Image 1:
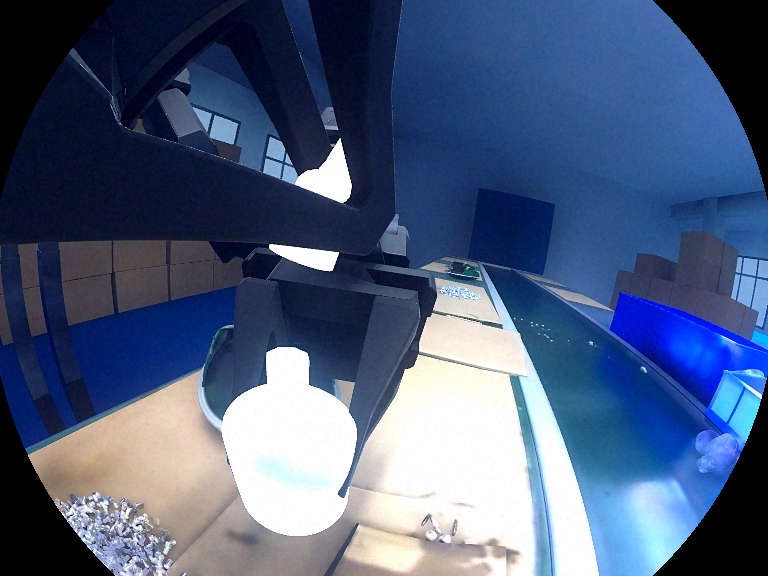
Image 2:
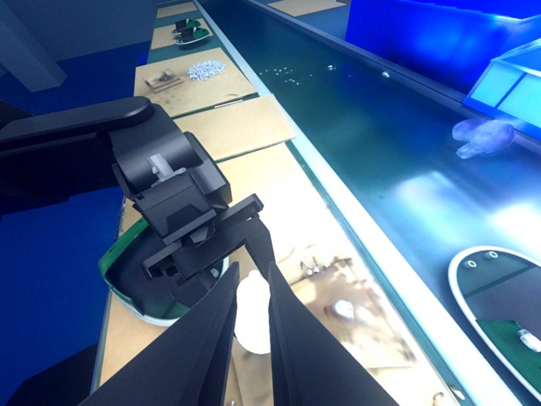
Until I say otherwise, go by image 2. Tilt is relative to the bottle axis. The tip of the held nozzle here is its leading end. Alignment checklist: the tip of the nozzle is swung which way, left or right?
left

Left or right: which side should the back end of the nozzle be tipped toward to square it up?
Left

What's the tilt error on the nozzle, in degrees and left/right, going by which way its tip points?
9.0° left

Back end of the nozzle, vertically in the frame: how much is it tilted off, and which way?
11.3°, up

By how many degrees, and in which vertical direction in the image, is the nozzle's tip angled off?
11.3° down

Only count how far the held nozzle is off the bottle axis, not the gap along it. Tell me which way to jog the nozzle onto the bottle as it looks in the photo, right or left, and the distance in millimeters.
Left, 3.3 millimeters
